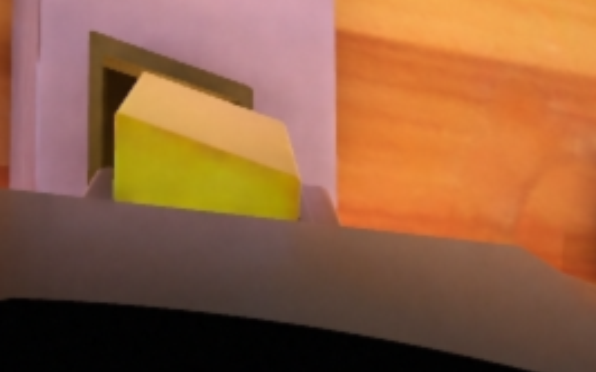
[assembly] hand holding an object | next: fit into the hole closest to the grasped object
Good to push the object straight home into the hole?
No. Swing the object's back end 16 deg up in the image and 19 deg farther from the camera, pivoting on its leading end. Shift the object 1.6 mm up in the image and 4.3 mm closer to the camera. Then slide it straight in.
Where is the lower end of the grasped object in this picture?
(211, 196)
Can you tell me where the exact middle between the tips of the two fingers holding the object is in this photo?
(209, 235)
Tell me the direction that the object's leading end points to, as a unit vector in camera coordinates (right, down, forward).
[-0.01, -0.11, 0.99]
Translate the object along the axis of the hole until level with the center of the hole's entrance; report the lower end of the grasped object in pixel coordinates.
(191, 191)
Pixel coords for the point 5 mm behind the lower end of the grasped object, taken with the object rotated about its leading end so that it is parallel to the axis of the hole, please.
(221, 199)
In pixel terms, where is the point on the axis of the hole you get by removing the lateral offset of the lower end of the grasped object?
(192, 183)
